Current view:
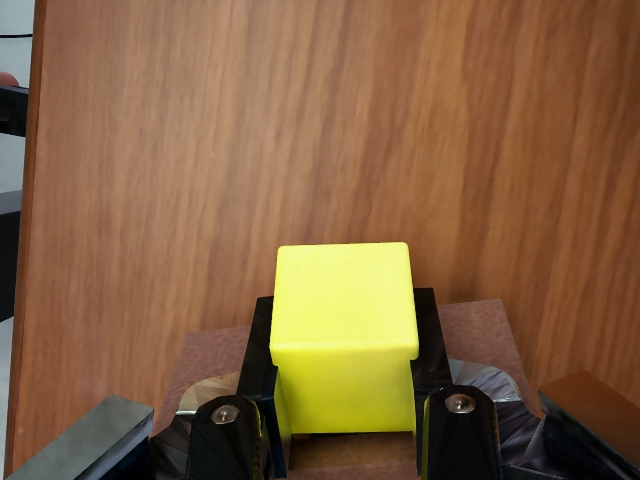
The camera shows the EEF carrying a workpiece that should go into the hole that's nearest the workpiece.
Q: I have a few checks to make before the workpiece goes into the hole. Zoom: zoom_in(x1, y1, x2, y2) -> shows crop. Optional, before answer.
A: zoom_in(210, 170, 520, 480)
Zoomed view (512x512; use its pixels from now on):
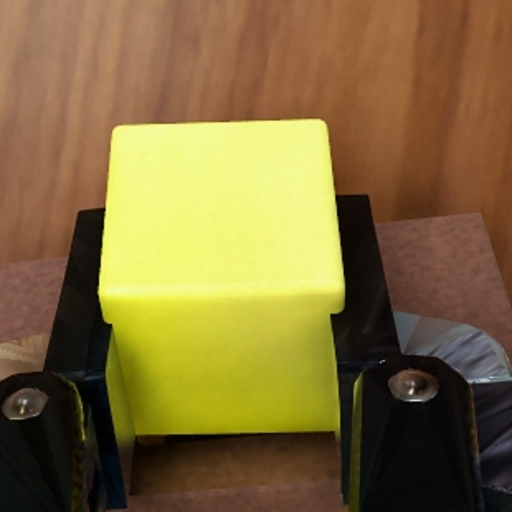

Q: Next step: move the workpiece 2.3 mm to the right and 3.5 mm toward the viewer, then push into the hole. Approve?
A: Not yet. That move goes the wrong way. Swing the workpiece's tail end 5° to the left and 11° away from the viewer, pivoting on its leading end. Move the workpiece 2.3 mm to the right and 3.5 mm away from the viewer. Then push it straight in.
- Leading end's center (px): (231, 344)
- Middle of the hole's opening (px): (248, 351)
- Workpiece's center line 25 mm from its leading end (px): (224, 220)
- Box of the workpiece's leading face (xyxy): [122, 262, 343, 439]
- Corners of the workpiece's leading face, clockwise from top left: (135, 266), (326, 262), (343, 436), (122, 439)
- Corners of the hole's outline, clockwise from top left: (150, 290), (348, 269), (369, 426), (133, 446)
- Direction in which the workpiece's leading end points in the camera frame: [0.06, 0.76, 0.65]
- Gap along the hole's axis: 5.0 mm
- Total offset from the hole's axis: 4.2 mm
